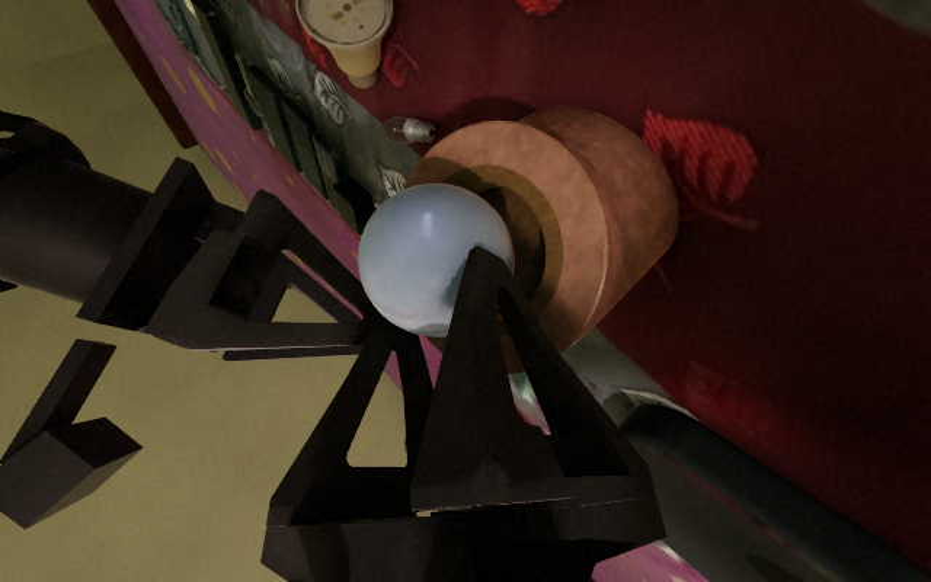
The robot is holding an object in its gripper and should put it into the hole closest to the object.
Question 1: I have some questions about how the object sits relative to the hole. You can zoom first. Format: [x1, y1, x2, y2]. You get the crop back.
[290, 90, 590, 390]
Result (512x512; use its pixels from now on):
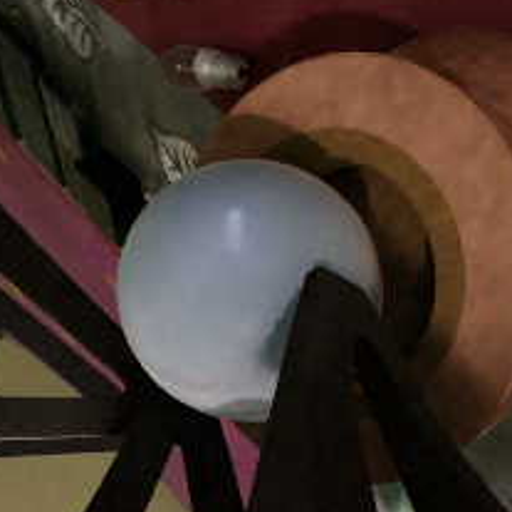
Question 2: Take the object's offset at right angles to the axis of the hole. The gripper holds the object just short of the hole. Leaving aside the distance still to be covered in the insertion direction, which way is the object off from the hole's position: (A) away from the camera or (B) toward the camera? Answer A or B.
A
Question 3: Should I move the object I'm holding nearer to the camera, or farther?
I should move it nearer.
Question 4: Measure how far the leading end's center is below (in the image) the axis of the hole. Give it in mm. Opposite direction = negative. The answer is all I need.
1
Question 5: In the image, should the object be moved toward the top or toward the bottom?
Top
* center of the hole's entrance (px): (322, 279)
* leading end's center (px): (282, 287)
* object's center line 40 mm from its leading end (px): (161, 304)
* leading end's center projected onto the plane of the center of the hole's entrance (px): (305, 284)
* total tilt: 1.4°
